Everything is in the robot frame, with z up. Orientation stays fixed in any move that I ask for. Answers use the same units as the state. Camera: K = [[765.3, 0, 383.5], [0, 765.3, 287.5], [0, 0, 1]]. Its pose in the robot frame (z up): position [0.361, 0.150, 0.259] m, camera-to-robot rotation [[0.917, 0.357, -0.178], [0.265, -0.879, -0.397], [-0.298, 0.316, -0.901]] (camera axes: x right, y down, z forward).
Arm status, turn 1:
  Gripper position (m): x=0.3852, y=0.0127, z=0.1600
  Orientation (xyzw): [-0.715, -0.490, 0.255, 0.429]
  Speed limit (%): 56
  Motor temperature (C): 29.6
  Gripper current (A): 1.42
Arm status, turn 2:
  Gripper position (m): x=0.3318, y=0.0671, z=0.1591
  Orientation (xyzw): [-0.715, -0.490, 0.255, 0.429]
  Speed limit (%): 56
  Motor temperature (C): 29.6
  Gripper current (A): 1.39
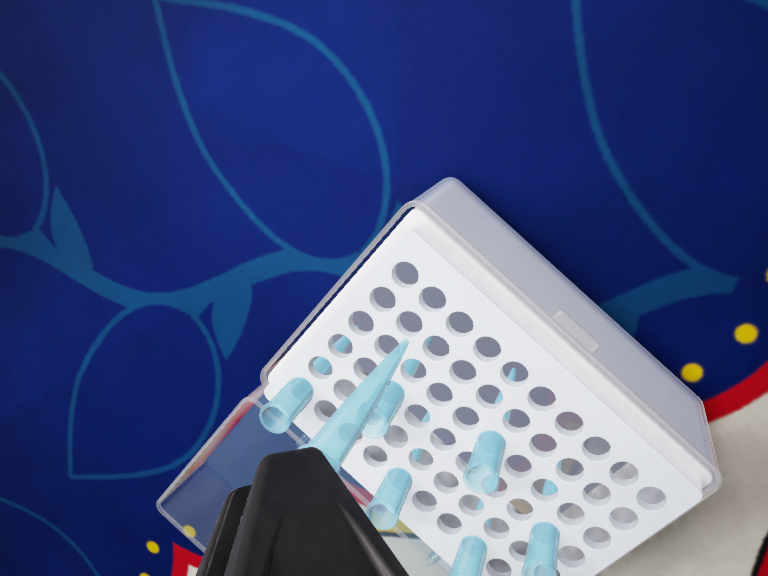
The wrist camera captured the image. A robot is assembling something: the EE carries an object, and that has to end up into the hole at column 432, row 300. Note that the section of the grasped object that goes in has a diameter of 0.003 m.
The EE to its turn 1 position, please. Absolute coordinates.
x=0.3852, y=0.0127, z=0.1600
